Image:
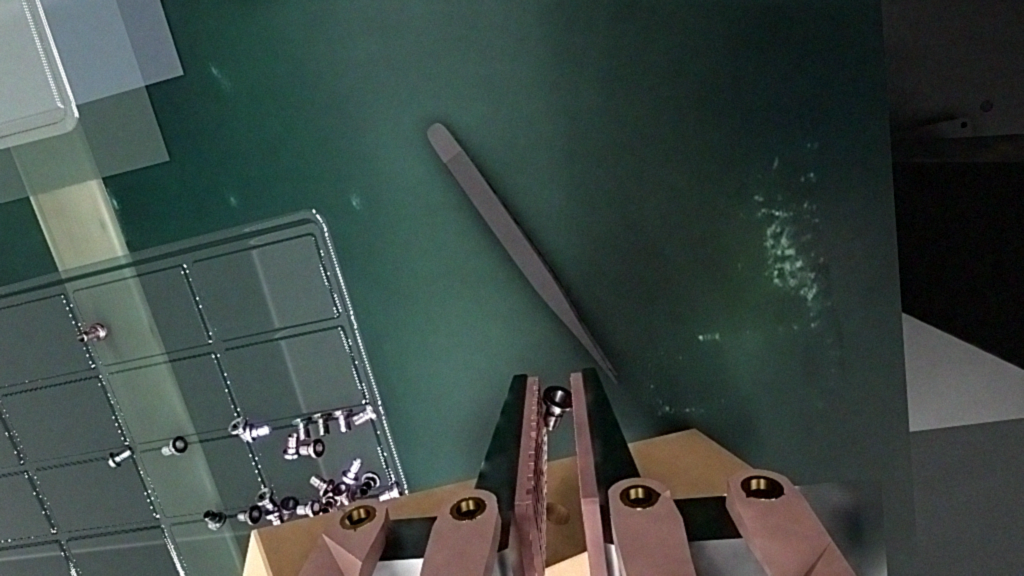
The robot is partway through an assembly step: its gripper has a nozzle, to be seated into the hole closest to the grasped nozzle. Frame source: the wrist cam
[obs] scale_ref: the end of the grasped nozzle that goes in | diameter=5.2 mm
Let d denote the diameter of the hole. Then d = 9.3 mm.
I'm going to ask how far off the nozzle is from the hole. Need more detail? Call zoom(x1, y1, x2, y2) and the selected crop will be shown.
zoom(390, 350, 600, 560)
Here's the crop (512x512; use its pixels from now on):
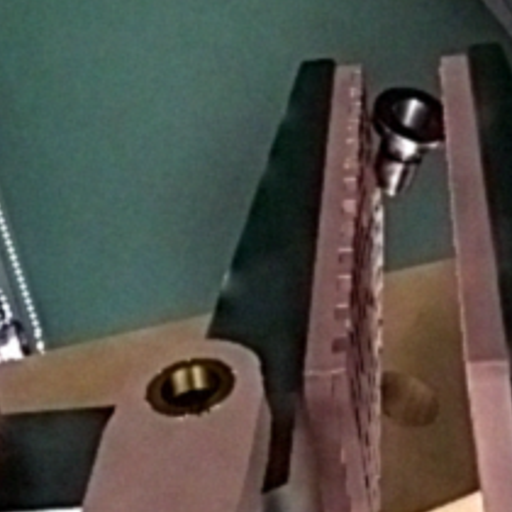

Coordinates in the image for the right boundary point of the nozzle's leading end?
(411, 188)

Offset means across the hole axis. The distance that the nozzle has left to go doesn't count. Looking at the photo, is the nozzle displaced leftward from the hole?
Yes

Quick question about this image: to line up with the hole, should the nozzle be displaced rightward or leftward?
It should be displaced rightward.

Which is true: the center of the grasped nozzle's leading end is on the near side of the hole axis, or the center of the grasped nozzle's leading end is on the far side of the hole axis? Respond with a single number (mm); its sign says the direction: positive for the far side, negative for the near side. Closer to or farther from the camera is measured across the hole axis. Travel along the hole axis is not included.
-4.0

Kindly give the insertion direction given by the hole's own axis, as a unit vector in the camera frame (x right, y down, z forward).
[-0.29, 0.92, 0.26]

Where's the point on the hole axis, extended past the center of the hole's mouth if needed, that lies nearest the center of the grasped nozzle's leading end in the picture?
(479, 199)

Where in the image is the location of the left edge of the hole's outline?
(368, 381)

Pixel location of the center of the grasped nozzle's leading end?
(390, 179)

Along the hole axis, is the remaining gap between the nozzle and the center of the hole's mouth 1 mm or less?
no

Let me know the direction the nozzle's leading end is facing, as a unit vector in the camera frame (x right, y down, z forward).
[-0.22, 0.84, 0.50]

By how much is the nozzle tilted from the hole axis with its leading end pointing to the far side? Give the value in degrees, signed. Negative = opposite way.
15

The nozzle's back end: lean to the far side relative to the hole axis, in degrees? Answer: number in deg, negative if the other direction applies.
-15

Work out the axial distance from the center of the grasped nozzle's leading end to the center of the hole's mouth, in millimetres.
28.8

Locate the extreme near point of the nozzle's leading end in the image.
(384, 193)

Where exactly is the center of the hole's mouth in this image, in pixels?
(403, 397)

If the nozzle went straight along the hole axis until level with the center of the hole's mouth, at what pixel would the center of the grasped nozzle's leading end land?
(317, 381)

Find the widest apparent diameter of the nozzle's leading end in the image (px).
44

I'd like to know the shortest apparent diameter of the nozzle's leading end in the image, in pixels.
30

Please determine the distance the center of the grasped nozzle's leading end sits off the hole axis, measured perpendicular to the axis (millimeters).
11.2
